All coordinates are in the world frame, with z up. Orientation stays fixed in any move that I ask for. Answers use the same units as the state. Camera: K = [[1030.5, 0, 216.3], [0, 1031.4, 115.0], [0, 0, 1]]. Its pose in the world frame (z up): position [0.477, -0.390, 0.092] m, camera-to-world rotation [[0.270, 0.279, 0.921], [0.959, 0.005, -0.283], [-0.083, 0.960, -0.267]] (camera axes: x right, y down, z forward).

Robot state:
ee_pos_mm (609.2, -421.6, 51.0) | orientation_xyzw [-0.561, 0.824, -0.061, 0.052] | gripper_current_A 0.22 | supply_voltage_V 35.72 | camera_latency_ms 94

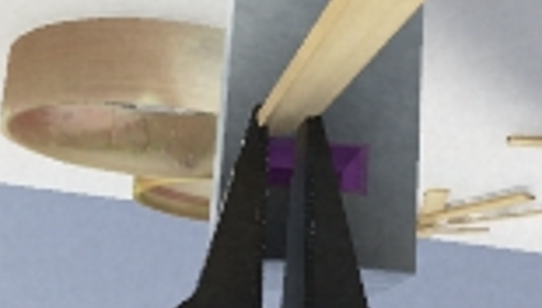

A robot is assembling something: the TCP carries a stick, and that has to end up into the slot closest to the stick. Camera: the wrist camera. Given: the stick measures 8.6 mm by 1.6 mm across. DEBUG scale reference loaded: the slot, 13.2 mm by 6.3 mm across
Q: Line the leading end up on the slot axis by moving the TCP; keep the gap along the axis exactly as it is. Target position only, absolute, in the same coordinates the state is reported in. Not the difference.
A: (611.1, -415.7, 54.4)
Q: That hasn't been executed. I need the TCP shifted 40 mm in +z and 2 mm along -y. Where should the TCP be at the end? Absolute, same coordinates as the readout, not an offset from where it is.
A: (609.2, -423.6, 91.0)
